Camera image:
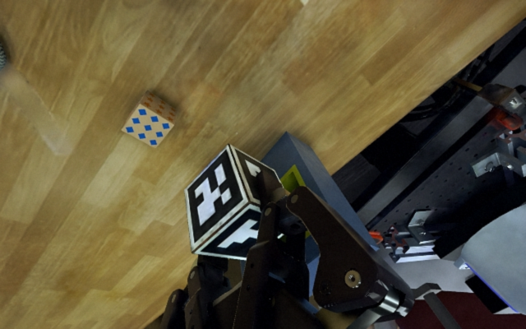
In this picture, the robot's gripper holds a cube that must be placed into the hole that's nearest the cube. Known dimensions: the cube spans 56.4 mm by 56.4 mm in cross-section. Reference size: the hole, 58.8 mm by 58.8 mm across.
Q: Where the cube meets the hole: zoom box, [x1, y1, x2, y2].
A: [160, 120, 330, 290]
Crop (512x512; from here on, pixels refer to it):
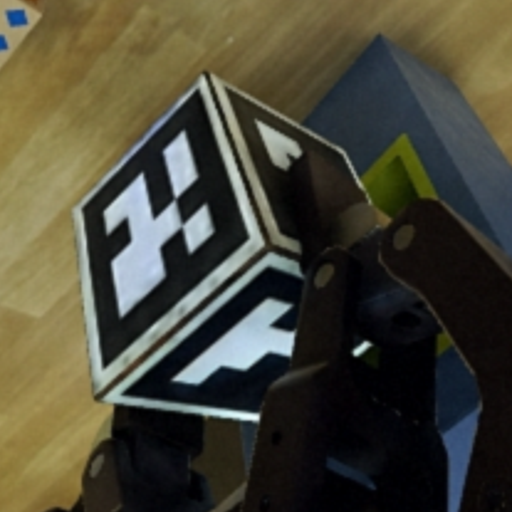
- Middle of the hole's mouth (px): x=363, y=284
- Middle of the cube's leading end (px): x=309, y=280
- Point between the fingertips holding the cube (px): x=241, y=245
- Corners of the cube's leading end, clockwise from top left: x=221, y=260, x=344, y=149, x=427, y=306, x=270, y=425
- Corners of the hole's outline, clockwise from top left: x=398, y=153, x=471, y=303, x=323, y=431, x=285, y=270
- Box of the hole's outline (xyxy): [285, 153, 471, 431]
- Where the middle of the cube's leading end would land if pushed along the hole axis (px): x=351, y=295
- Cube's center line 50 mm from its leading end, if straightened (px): x=155, y=222
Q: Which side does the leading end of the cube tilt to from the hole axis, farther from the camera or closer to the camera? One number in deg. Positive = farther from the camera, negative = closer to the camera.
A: 12
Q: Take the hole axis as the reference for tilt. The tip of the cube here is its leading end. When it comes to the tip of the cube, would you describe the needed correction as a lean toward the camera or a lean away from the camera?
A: Toward
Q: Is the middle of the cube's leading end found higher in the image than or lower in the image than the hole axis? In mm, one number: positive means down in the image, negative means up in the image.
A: 4
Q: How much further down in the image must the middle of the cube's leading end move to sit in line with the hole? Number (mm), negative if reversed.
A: -4
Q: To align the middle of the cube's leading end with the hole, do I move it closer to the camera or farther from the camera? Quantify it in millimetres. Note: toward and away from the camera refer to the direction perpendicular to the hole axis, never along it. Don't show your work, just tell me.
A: Closer, 4 mm
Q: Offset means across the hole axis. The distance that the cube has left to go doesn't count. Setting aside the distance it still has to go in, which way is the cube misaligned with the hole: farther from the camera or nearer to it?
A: Farther
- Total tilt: 12°
